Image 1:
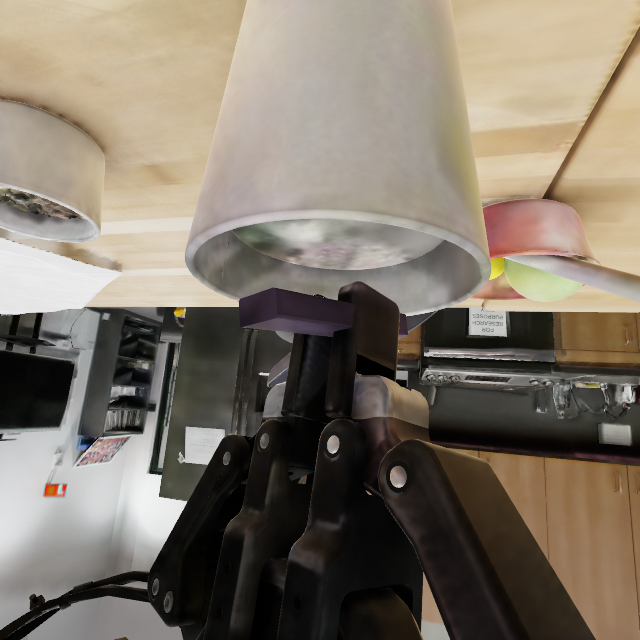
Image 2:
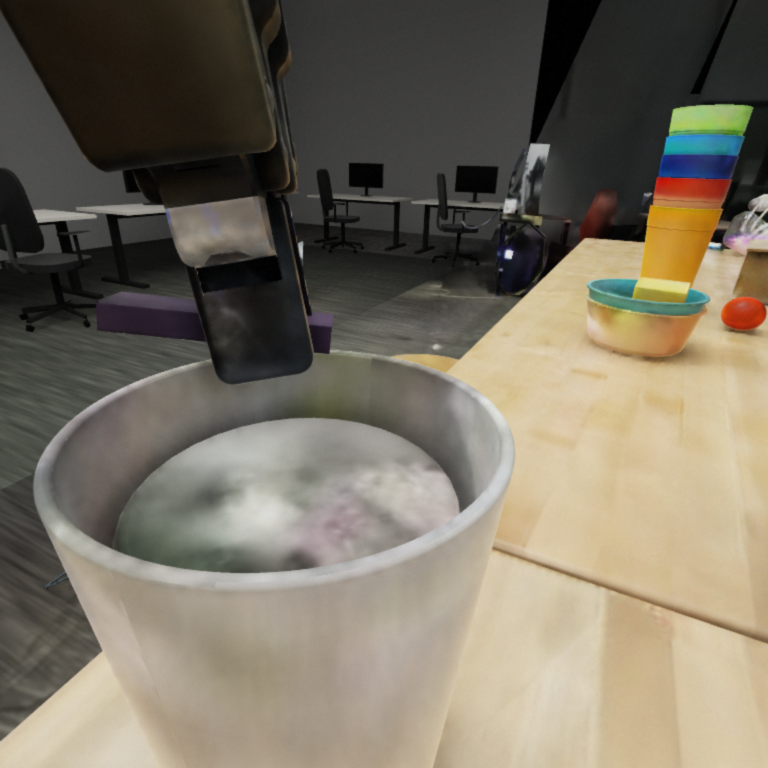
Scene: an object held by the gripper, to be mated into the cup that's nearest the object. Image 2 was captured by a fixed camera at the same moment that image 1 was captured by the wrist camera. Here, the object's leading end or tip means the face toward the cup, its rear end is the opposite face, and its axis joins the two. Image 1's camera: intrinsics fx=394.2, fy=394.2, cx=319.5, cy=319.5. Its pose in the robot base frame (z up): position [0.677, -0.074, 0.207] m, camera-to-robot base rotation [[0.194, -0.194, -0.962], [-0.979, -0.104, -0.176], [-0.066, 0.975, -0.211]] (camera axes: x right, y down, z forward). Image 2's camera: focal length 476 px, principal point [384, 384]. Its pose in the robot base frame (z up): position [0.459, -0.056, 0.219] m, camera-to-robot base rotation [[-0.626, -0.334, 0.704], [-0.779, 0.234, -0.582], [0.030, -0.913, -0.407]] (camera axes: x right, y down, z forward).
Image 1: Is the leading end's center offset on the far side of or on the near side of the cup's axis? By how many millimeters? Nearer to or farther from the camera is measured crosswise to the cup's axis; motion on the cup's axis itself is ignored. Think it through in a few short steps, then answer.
Image 1: leading end at [333, 307], cup at [335, 282]
Image 2: leading end at [223, 336], cup at [293, 420]
Let g be the gap along the axis, d the offset away from image 1's camera, and s the offset to the right in image 1
s ≈ -0.3 mm
In image 1 it looks 6.8 mm out along the axis: 0.95 g + 0.3 d = 6.8
In image 2 it looks 22.3 mm out along the axis: 0.88 g - 0.36 d + 0.3 s = 22.3
Solving: g = 15.1 mm, d = -25.2 mm
Answer: near side, 25.2 mm
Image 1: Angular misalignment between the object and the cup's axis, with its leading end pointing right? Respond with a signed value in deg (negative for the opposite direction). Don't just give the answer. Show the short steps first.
Leading end at [333, 307]
10 mm back along its center line: [335, 342]
If it were straight, that would be at [330, 342]
The difference has a component of 4.4 px right
At about 3.64 px/mm, that's 4.4 / 3.64 = 1.2 mm
Its rear end leans asin(1.2 / 10) = 7° that way, so its leading end points left
Answer: -7
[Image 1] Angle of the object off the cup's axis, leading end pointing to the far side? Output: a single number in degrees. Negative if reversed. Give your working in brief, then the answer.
If it were straight, the object would be seen about 76° from end-on
It's seen about 77° from end-on
Its rear end leans 77 - 76 = 1° to the far side, so its leading end points to the near side
Answer: -1
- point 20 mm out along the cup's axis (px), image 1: [331, 339]
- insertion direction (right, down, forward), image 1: [0.07, -0.98, 0.21]
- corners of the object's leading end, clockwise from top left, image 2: [96, 331], [123, 318], [331, 340], [329, 355]
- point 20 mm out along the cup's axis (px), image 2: [288, 339]
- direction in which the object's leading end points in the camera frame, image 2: [-0.12, 0.94, 0.33]
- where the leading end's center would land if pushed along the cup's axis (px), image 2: [229, 391]
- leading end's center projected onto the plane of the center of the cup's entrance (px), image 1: [336, 256]
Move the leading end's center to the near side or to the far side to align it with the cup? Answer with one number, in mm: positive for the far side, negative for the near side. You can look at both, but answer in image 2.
-20.1
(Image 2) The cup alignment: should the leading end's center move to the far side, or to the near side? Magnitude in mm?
near side, 20.1 mm
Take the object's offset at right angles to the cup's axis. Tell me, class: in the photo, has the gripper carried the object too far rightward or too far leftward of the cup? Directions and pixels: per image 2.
It has carried it too far leftward.
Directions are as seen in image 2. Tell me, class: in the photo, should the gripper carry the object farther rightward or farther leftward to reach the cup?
It should carry it farther rightward.
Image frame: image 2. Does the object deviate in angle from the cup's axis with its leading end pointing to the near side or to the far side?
near side
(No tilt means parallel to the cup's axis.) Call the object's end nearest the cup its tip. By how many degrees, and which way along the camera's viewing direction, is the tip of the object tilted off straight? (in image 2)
3° toward the camera
